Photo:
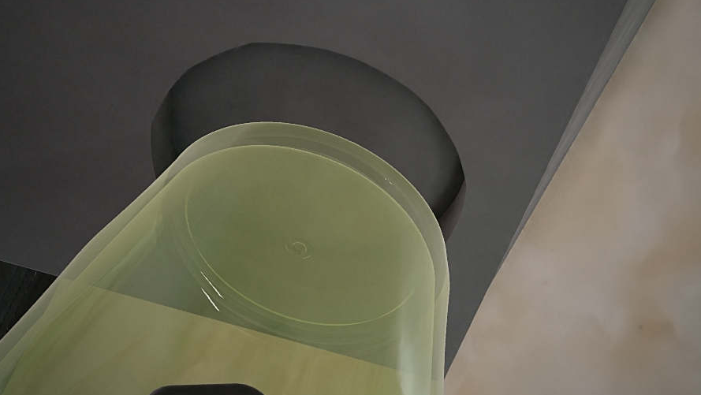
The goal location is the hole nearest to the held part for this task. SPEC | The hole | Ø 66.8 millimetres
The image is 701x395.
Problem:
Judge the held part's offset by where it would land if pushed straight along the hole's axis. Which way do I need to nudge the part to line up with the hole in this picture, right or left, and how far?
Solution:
Left, 3.6 mm
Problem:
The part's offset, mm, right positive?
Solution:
3.6 mm
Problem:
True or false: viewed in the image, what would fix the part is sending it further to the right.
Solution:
False
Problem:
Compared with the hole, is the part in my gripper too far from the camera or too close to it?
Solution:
It's too far from the camera.
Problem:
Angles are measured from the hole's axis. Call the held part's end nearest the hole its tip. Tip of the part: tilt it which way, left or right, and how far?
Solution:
4° to the left
